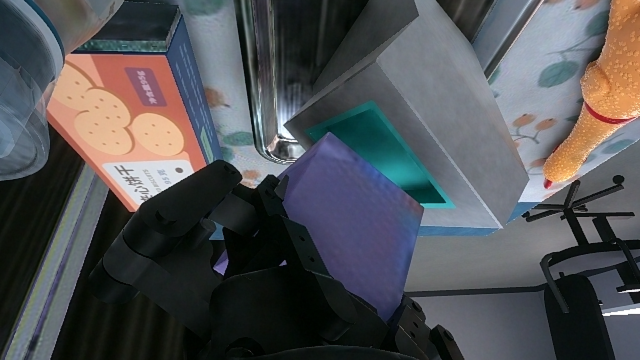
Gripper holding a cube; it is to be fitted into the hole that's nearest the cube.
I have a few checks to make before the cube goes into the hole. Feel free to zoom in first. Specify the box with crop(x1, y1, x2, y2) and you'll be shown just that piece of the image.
crop(210, 20, 470, 280)
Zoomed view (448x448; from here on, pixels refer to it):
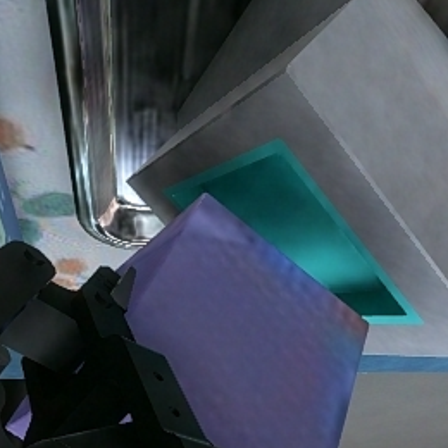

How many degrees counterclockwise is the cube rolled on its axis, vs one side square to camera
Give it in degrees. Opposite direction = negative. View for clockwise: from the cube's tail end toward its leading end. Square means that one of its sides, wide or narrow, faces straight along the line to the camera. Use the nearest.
-19

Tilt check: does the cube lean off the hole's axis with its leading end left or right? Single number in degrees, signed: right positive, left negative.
-11

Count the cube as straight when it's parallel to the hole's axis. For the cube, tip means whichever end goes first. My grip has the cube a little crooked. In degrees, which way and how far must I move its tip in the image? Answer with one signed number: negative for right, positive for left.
-11°

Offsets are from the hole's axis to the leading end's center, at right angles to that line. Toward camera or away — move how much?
4.5 mm toward the camera.

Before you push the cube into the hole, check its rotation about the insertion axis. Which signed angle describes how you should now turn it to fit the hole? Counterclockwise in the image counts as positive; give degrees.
-9°

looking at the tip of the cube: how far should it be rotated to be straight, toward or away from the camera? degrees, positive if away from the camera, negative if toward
-14°
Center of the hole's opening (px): (277, 249)
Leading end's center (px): (226, 297)
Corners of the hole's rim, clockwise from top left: (172, 196), (273, 142), (408, 315), (280, 321)
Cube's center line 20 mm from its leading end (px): (206, 340)
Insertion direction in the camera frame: [0.61, -0.69, 0.39]
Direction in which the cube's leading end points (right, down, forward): [0.38, -0.69, 0.61]
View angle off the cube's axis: 53°
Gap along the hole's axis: 25.7 mm
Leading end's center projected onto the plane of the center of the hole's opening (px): (267, 248)
